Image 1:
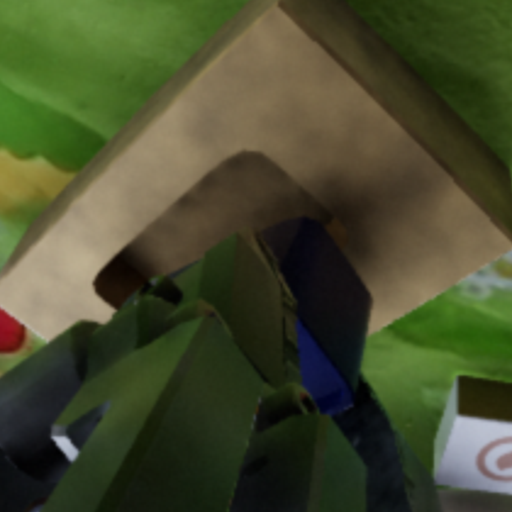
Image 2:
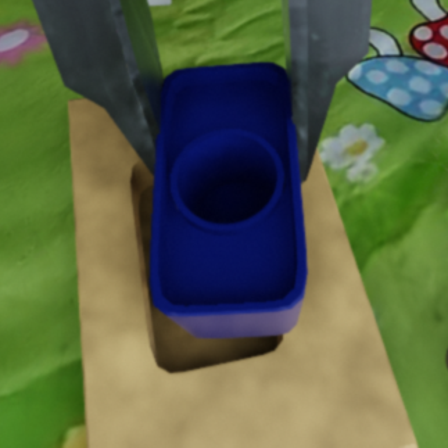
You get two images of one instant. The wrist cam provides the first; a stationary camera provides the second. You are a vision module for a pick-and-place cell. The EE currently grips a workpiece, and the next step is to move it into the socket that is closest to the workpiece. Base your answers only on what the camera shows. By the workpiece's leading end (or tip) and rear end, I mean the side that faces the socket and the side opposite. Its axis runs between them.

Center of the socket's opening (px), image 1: (211, 263)
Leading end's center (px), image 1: (245, 299)
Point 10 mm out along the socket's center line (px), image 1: (199, 299)
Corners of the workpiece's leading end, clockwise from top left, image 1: (121, 293), (312, 202), (384, 306), (191, 377)
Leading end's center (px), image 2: (238, 227)
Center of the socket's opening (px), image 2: (201, 245)
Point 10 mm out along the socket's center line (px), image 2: (199, 225)
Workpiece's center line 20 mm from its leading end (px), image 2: (228, 185)
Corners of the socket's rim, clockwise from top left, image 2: (127, 159), (239, 141), (291, 349), (152, 378)
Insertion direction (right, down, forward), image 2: [-0.03, 0.52, 0.85]
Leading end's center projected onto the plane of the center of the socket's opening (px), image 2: (238, 234)
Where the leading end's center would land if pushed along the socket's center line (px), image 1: (248, 287)
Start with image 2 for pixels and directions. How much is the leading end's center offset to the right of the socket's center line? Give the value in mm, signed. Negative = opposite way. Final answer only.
+8.1
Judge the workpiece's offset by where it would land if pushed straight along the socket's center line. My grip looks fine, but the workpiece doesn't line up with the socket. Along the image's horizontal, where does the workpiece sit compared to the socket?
To the right of it.
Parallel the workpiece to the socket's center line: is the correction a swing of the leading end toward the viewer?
Yes
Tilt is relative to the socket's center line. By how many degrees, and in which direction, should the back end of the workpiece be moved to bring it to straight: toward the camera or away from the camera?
3°, away from the camera
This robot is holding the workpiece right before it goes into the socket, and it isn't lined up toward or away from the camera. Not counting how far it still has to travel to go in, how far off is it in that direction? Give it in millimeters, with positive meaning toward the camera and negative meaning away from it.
-2.5 mm
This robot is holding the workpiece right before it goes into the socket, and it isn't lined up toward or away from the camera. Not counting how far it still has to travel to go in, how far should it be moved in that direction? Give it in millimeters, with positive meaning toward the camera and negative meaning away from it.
+2.5 mm
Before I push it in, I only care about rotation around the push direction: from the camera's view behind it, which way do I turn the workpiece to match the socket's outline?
Counterclockwise
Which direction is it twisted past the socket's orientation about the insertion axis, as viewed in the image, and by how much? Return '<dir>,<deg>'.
clockwise,10
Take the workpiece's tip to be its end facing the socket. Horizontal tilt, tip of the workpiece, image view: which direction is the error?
Right
